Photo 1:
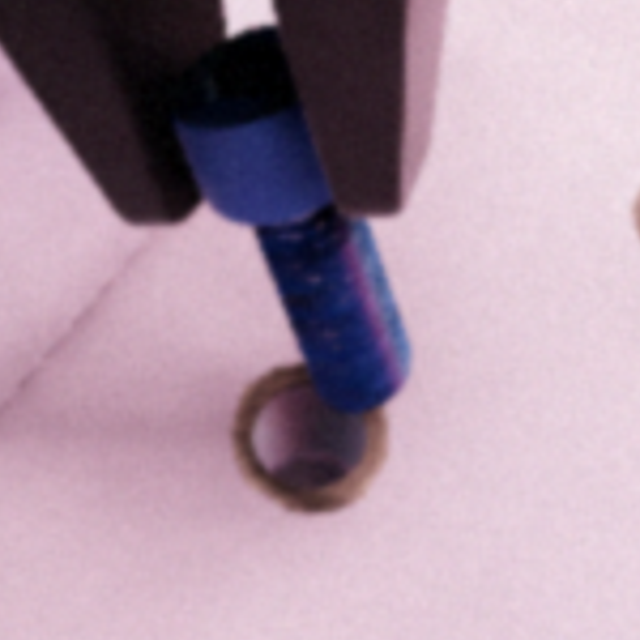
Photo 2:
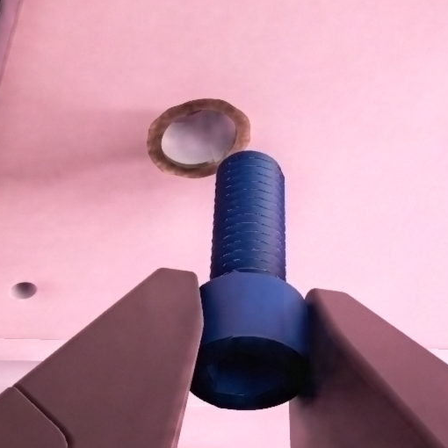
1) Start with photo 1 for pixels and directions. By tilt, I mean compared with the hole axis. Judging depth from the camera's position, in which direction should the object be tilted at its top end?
Toward the camera's position

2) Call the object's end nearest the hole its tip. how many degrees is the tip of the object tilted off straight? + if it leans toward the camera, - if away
+2°

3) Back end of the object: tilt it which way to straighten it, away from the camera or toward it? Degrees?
Toward the camera, 2°

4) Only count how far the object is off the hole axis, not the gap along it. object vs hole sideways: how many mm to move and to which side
4 mm, left

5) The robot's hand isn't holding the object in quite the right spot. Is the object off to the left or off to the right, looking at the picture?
It's off to the right.

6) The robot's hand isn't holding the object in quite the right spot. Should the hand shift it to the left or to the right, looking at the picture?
It should shift it to the left.

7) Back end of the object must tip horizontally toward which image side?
Right
